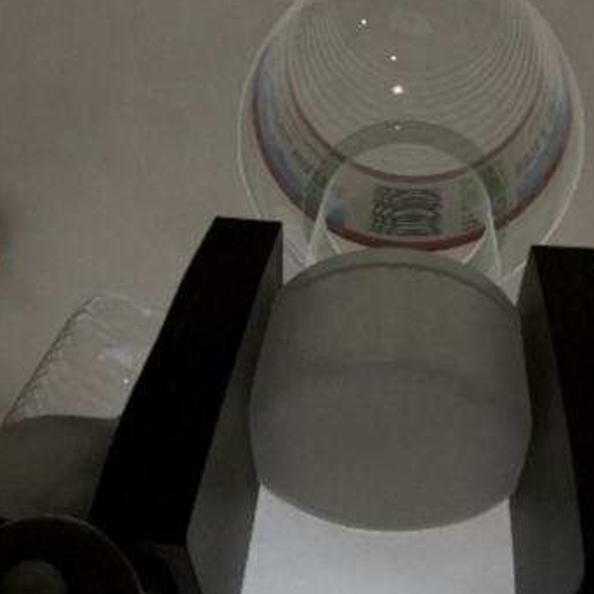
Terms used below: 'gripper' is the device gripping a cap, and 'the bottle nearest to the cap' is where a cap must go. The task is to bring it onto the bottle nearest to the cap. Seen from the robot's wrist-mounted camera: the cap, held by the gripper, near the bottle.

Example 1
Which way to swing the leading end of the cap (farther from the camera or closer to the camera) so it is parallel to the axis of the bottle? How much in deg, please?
farther, 5°
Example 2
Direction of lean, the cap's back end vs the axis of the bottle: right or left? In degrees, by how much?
0°
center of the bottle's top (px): (405, 221)
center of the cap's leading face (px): (392, 352)
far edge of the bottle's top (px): (400, 307)
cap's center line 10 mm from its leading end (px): (388, 423)
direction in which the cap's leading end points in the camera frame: [0.05, -0.48, 0.88]
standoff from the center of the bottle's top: 29.8 mm
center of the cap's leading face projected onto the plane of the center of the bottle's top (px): (400, 220)
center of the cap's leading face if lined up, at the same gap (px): (398, 354)
